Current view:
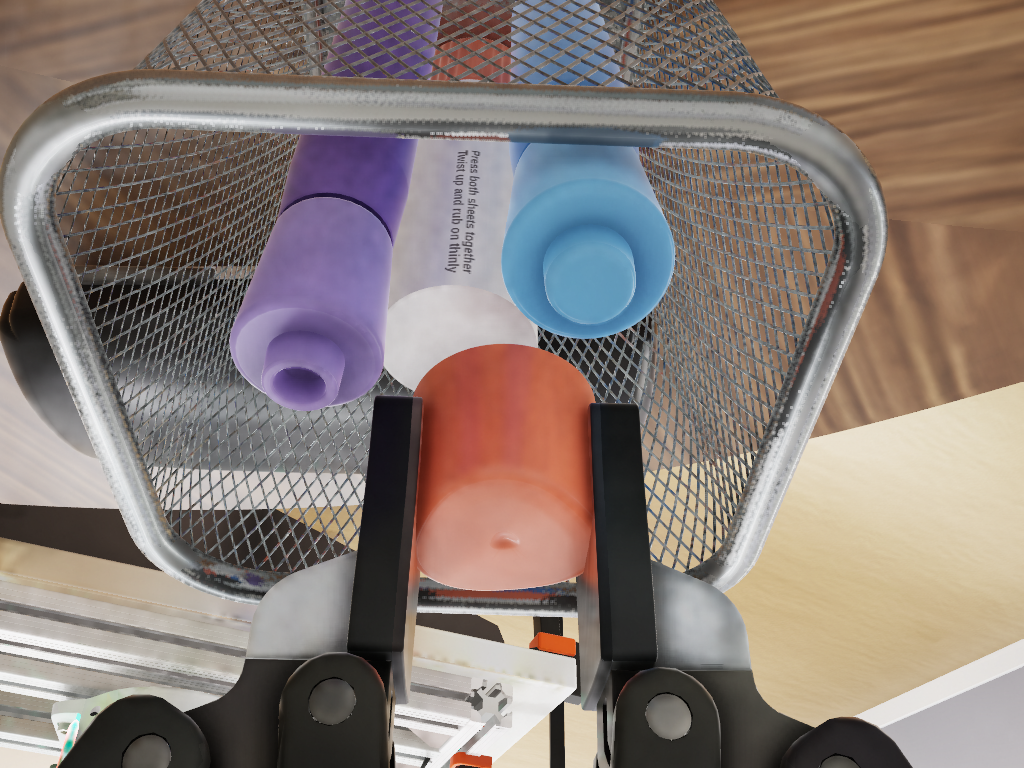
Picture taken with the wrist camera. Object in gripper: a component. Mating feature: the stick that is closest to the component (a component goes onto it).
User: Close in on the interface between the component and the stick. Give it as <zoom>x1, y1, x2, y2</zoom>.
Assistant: <zoom>280, 180, 710, 610</zoom>
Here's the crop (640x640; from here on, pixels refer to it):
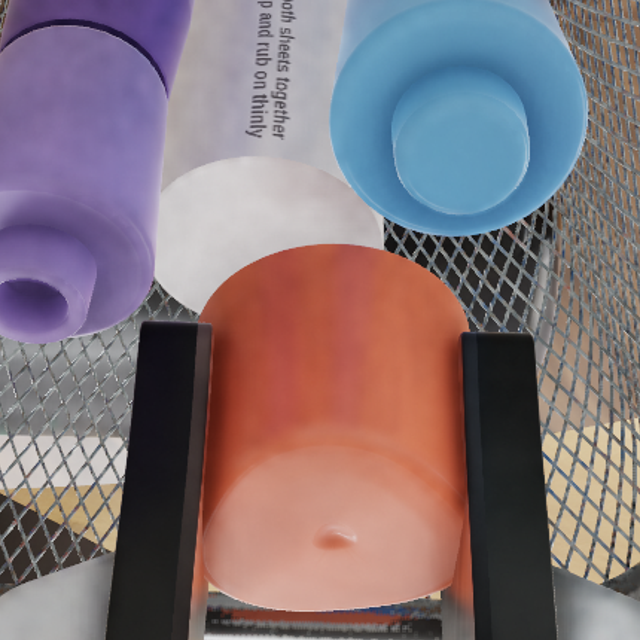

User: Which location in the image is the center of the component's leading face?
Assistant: (332, 343)

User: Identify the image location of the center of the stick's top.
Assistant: (262, 248)

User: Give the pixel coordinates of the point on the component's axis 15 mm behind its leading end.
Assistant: (333, 457)

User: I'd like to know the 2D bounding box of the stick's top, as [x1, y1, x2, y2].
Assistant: [141, 156, 383, 330]

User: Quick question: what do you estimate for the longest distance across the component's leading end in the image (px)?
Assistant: 274

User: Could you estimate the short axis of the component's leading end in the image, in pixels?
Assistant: 191

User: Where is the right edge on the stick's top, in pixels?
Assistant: (384, 254)

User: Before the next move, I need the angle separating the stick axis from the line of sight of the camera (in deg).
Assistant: 44

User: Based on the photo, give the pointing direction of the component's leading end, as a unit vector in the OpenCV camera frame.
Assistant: [-0.01, -0.70, 0.72]

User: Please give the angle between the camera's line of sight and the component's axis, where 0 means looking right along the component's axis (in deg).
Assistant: 46

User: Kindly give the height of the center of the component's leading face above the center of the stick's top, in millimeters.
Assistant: 14.1

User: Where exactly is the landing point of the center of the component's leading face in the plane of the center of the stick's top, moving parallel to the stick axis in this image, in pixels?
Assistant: (335, 247)

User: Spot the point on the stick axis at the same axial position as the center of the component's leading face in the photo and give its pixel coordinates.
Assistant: (255, 344)

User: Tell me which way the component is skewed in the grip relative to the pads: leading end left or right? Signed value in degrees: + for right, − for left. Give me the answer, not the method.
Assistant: -1

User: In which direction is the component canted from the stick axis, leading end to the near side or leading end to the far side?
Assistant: far side

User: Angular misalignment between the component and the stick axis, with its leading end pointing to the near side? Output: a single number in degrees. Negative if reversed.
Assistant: -2

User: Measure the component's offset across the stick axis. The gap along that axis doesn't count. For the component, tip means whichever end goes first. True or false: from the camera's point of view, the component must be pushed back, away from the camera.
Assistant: True

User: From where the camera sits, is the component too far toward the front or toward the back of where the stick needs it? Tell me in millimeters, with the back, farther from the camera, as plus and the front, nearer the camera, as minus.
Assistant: -0.7 mm

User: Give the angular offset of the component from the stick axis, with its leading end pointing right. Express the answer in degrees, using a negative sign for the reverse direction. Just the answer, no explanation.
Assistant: -1

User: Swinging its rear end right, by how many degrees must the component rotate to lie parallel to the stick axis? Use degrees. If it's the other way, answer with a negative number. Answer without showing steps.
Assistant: -1
